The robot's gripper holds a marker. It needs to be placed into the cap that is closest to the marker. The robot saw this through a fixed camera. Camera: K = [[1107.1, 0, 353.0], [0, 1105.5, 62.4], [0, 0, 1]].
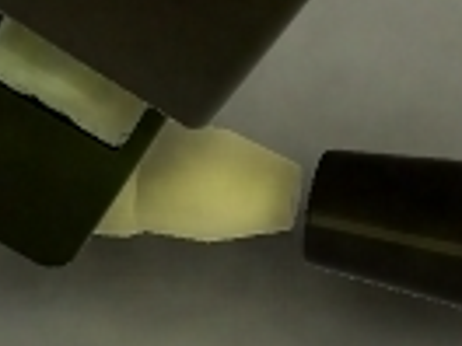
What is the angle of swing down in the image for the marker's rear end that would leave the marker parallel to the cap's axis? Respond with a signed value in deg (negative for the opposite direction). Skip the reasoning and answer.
-1

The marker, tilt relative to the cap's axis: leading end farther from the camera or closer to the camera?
Farther

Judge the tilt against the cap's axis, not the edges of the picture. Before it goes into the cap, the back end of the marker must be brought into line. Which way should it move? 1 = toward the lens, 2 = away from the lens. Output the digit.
2

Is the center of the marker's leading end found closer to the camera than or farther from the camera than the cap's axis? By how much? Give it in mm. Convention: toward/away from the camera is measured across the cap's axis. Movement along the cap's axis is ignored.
Can't tell exactly from this view: probably between 2.0 mm closer and 8.0 mm farther. A closer look or another angle would help.

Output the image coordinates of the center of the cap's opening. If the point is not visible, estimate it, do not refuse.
(321, 207)

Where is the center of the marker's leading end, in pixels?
(296, 198)

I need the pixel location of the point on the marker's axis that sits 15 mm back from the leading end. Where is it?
(181, 179)

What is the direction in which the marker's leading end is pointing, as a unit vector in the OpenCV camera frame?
[0.98, 0.15, -0.09]

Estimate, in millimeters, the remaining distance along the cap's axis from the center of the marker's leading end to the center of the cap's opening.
3.4 mm

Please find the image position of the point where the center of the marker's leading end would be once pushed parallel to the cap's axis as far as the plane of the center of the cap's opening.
(322, 202)

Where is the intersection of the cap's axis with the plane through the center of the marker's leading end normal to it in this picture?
(294, 202)

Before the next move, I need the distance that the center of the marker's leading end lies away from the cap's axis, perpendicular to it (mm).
0.6 mm
